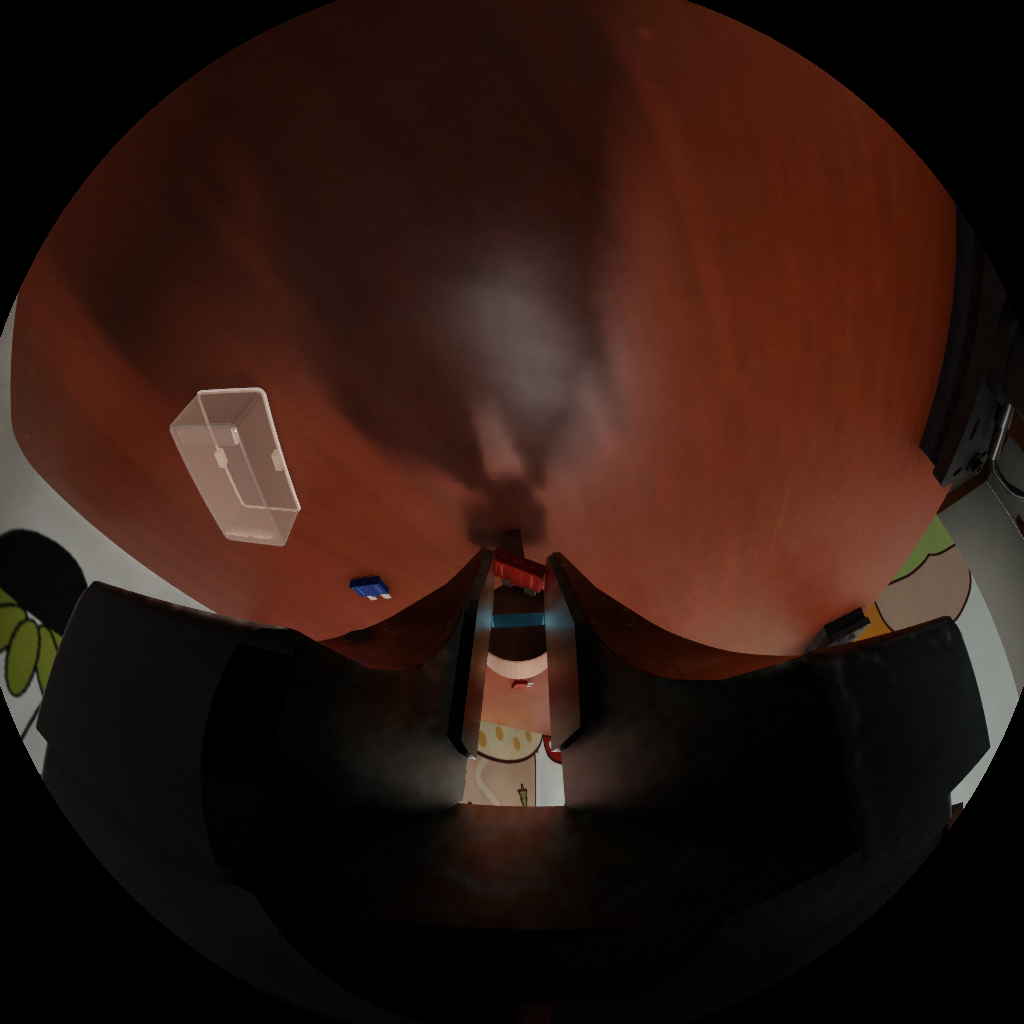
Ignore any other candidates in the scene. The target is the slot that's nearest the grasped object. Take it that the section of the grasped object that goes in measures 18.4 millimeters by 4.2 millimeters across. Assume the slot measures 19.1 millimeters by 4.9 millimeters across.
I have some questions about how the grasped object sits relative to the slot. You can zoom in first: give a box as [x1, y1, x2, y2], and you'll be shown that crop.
[470, 550, 580, 660]
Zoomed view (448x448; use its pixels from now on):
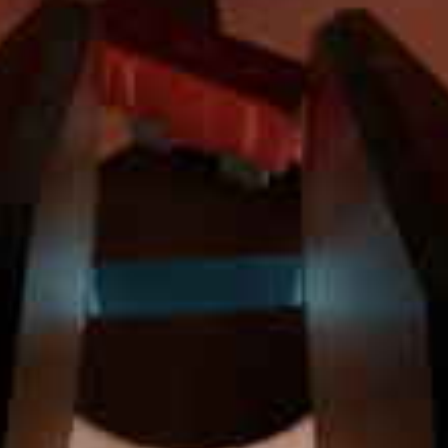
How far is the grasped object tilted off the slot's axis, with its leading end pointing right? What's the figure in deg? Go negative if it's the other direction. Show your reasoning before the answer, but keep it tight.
Leading end at [196, 162]
10 mm back along its center line: [196, 107]
If it were straight, that would be at [194, 107]
The difference has a component of 2.1 px right
At about 11.24 px/mm, that's 2.1 / 11.24 = 0.2 mm
Its tail end leans asin(0.2 / 10) = 1° that way, so its leading end points left
Answer: -1
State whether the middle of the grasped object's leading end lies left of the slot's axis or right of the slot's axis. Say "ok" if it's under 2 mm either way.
ok
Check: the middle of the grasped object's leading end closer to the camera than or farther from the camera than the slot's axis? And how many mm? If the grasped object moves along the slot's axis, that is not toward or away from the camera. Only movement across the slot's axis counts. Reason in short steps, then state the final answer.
Leading end at [196, 162], slot at [195, 286]
Gap along the axis ≈ 0.3 mm
Pushed straight in, it lands at [196, 163]
Its miss has a component of 122.5 px farther from the camera
Scale that way ≈ 9.53 px/mm
Offset = 122.5 / 9.53 = 12.9 mm
Answer: farther, 12.9 mm
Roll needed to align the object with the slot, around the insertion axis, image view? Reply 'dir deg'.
ccw 28
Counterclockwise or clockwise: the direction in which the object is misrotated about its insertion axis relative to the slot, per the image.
clockwise
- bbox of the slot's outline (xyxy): [89, 255, 303, 315]
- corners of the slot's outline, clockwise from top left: [89, 267], [298, 255], [303, 303], [90, 315]
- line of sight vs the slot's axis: 25°
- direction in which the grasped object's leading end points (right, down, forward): [0.01, 0.66, 0.75]
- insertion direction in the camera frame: [0.03, 0.66, 0.75]
